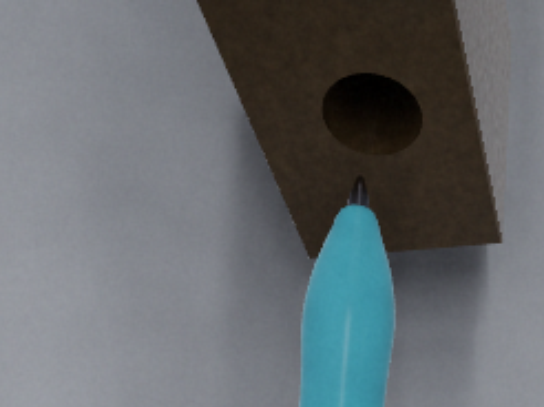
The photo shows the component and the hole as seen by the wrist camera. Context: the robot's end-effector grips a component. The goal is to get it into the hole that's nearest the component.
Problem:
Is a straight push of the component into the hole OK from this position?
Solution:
No. Tilt the component's tail end 9° to the near side, pivoting on its leading end. Shift the component 2.1 mm to the far side. Then guide it straight in.
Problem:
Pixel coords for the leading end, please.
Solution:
(360, 175)
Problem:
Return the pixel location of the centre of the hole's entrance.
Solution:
(372, 116)
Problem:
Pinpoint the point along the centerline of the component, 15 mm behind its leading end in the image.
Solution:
(350, 302)
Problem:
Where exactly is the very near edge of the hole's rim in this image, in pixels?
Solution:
(377, 74)
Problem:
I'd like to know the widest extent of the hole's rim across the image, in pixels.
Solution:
102 px
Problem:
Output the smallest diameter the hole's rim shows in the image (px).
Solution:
80 px
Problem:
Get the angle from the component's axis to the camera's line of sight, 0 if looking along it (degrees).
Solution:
54°
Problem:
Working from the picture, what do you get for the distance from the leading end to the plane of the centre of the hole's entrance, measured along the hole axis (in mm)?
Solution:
10.8 mm
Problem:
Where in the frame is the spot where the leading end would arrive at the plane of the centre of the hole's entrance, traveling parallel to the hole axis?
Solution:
(369, 99)
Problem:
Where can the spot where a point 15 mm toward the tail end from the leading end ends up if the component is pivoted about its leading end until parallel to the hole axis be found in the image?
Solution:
(348, 289)
